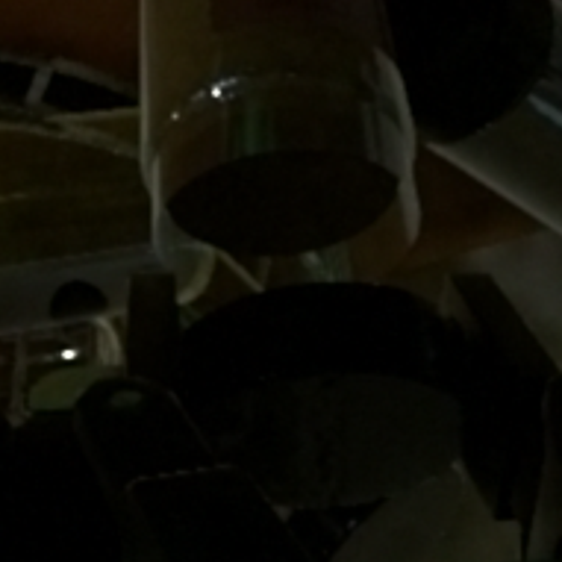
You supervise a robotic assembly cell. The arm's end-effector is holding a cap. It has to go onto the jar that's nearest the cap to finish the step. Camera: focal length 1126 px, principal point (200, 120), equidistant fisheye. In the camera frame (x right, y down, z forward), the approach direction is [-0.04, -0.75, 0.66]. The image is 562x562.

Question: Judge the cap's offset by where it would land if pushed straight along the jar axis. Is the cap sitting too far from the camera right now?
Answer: Yes

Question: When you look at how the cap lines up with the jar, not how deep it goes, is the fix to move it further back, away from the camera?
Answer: No

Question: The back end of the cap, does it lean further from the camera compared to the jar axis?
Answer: No

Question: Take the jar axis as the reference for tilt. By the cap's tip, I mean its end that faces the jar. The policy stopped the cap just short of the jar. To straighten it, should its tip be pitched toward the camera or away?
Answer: Its tip should be pitched toward the camera.
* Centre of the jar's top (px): (282, 187)
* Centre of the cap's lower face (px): (317, 365)
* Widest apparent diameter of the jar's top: 243 px
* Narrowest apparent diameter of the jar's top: 150 px
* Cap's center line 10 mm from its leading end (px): (322, 426)
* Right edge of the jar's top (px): (402, 173)
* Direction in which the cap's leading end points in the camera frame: [-0.01, -0.73, 0.68]
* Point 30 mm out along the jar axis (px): (299, 357)
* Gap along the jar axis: 26.9 mm
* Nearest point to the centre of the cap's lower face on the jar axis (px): (297, 338)
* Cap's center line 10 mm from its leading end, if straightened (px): (324, 426)
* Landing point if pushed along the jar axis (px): (301, 218)
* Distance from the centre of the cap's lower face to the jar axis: 8.9 mm
